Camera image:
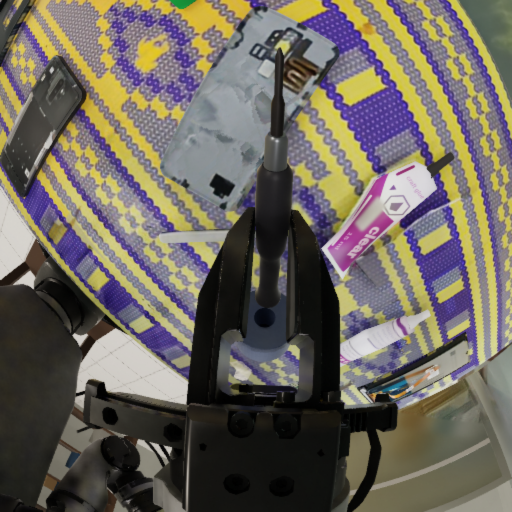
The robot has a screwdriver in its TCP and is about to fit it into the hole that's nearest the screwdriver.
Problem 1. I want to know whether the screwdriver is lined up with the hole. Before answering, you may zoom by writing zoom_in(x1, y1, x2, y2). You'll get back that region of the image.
zoom_in(200, 250, 350, 400)
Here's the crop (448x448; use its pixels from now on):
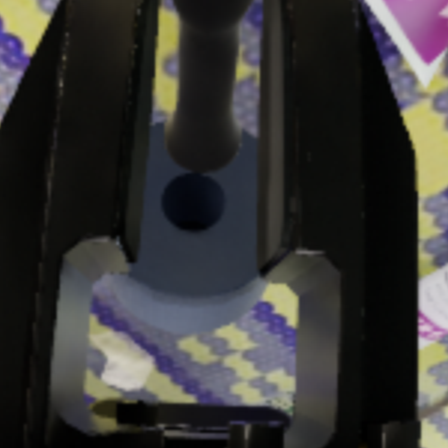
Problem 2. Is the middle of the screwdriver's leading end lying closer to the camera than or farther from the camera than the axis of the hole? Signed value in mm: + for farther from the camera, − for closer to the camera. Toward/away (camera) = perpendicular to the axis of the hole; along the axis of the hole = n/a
-4.4
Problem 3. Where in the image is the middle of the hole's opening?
(193, 201)
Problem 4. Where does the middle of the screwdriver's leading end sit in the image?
(202, 140)
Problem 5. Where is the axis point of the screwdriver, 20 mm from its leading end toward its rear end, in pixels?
(205, 88)
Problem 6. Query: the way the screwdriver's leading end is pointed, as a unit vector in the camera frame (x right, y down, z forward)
[0.01, 0.61, 0.79]
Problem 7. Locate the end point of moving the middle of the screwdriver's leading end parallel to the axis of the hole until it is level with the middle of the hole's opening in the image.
(195, 217)
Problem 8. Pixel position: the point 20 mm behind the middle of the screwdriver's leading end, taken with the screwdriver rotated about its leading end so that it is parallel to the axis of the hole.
(207, 87)
